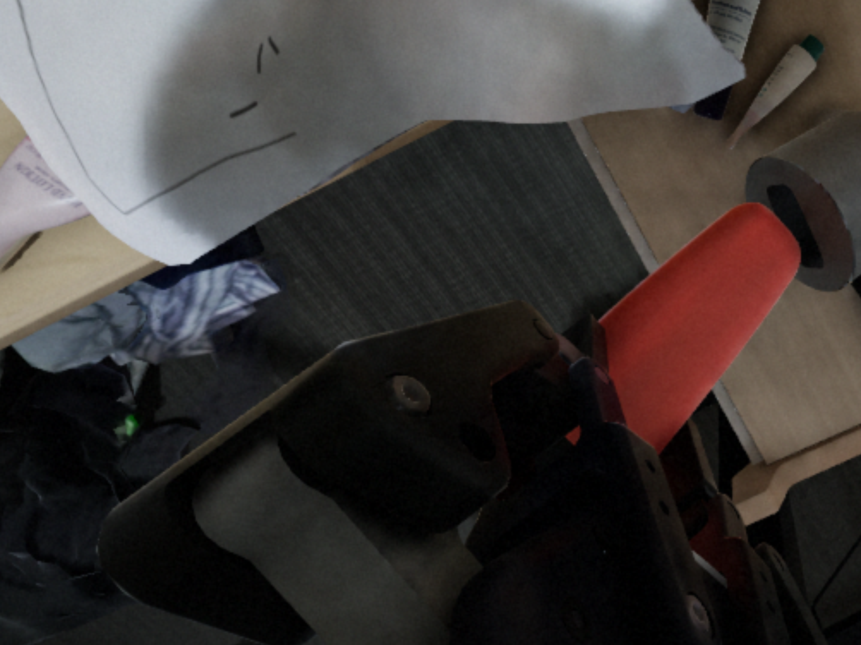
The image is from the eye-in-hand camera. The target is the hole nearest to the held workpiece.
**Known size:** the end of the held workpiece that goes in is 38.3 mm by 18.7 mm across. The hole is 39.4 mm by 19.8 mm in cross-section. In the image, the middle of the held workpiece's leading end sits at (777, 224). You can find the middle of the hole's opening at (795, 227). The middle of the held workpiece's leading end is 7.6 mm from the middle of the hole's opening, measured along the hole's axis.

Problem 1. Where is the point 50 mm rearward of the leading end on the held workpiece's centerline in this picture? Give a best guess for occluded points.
(695, 312)
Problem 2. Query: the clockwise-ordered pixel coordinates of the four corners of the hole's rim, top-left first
(762, 186), (790, 182), (827, 269), (799, 266)
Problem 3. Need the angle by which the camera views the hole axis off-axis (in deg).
58 deg
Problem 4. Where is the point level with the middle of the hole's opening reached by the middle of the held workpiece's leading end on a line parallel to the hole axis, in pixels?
(790, 215)
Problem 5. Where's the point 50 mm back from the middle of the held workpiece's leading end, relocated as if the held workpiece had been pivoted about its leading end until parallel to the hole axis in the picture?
(676, 290)
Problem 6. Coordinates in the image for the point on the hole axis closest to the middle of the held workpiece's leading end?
(781, 236)
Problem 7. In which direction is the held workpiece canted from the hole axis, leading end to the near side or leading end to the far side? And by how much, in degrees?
far side, 1 deg
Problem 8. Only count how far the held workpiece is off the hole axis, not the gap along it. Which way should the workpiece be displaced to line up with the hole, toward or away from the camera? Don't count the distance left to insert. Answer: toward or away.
away
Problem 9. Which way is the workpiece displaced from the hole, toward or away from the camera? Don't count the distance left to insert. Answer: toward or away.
toward
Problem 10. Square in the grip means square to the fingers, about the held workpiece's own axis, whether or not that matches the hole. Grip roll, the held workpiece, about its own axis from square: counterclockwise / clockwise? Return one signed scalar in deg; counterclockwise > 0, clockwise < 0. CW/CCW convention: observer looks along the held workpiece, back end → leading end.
15
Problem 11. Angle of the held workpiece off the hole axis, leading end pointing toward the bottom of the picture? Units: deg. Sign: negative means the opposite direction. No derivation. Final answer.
-12
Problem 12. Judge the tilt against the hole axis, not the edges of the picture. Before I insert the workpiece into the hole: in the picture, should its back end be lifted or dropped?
Lifted
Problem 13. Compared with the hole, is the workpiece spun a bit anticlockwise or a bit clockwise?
anticlockwise
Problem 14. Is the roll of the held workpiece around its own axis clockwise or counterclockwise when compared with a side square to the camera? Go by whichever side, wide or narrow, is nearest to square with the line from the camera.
clockwise
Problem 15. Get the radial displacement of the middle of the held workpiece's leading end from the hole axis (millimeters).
5.7 mm
